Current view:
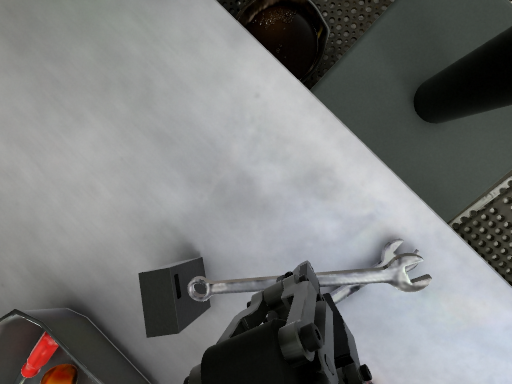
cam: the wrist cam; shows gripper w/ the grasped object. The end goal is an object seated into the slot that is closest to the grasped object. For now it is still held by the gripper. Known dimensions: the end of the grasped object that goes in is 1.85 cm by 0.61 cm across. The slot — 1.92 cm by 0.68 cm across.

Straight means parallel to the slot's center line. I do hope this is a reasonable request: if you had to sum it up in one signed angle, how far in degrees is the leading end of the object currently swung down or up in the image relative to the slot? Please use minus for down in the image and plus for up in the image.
+5°
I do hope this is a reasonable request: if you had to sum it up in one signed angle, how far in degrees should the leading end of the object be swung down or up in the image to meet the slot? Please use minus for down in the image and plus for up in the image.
-5°
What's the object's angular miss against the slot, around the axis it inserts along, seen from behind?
18 degrees counterclockwise
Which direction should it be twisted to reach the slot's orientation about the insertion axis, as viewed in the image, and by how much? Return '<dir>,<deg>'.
clockwise,18
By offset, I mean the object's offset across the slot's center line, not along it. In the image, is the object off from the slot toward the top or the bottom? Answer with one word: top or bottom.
bottom
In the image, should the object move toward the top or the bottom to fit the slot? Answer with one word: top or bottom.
top
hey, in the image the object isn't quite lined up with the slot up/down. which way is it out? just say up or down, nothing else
down
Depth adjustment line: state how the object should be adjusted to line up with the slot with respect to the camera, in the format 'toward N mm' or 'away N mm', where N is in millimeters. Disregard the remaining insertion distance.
away 9.9 mm
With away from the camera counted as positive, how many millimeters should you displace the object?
9.9 mm
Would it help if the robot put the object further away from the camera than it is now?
Yes
